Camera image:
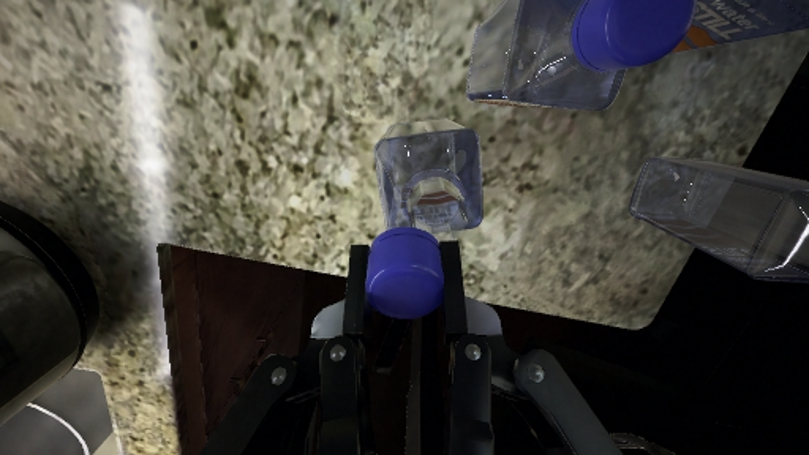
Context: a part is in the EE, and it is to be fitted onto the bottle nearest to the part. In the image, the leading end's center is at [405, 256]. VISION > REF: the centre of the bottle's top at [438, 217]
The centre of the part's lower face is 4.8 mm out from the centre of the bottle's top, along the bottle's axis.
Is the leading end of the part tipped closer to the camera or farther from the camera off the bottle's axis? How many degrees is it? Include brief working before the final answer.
Leading end at [405, 256]
20 mm back along its center line: [405, 291]
If it were straight, that would be at [405, 280]
The difference has a component of 12.3 px farther from the camera
At about 2.3 px/mm, that's 12.3 / 2.3 = 5.3 mm
Its tail end leans asin(5.3 / 20) = 15° that way, so its leading end points closer to the camera
Answer: 15 deg closer
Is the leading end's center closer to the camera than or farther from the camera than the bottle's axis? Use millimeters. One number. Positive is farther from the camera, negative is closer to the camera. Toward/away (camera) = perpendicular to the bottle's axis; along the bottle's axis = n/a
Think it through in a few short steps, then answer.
Leading end at [405, 256], bottle at [438, 217]
Gap along the axis ≈ 4.8 mm
Pushed straight on, it lands at [405, 251]
Its miss has a component of 30.9 px farther from the camera
Scale that way ≈ 2.12 px/mm
Offset = 30.9 / 2.12 = 14.6 mm
Answer: 14.6
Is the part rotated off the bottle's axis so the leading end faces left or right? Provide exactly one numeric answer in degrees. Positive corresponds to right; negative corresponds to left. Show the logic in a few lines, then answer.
Leading end at [405, 256]
20 mm back along its center line: [405, 291]
If it were straight, that would be at [405, 280]
The difference has a component of 1.0 px left
At about 2.66 px/mm, that's 1.0 / 2.66 = 0.4 mm
Its tail end leans asin(0.4 / 20) = 1° that way, so its leading end points right
Answer: 1
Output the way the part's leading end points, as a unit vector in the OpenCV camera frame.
[0.00, -0.60, 0.80]
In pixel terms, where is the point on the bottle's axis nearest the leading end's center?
[439, 221]
